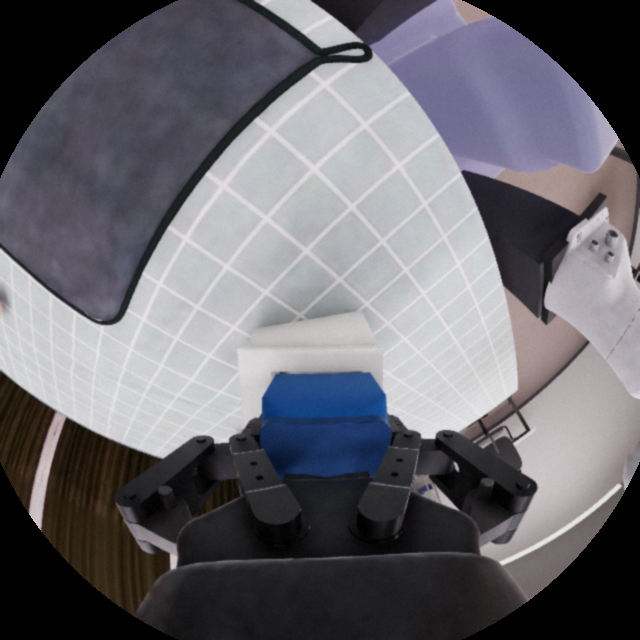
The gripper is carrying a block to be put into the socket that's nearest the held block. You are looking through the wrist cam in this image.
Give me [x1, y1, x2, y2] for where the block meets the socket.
[230, 300, 430, 500]
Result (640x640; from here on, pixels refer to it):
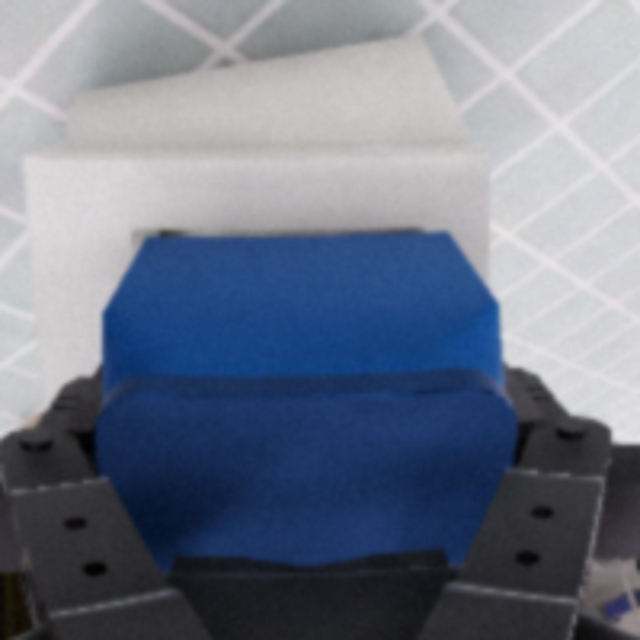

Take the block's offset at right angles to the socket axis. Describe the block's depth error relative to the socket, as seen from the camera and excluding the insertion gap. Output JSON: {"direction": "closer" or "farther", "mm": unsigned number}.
{"direction": "closer", "mm": 4}

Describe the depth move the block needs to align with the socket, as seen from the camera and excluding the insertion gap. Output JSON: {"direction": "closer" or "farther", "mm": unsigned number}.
{"direction": "farther", "mm": 4}

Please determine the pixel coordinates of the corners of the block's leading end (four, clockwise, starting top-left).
[143, 235], [451, 230], [437, 482], [164, 488]

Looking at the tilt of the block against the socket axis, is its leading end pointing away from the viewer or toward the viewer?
Toward

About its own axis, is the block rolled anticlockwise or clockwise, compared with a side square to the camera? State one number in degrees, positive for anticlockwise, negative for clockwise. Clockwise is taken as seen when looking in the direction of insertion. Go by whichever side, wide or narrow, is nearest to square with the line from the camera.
-1

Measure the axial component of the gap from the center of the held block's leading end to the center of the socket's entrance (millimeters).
10 mm

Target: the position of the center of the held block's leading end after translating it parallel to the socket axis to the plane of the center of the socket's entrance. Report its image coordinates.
[302, 357]

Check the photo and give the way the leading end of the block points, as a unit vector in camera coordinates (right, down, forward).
[0.00, -0.08, 1.00]

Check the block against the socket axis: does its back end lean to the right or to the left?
Right

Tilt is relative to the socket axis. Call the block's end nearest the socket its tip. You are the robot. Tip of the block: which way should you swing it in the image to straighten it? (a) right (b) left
a

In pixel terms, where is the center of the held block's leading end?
[299, 373]

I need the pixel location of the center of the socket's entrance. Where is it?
[278, 368]
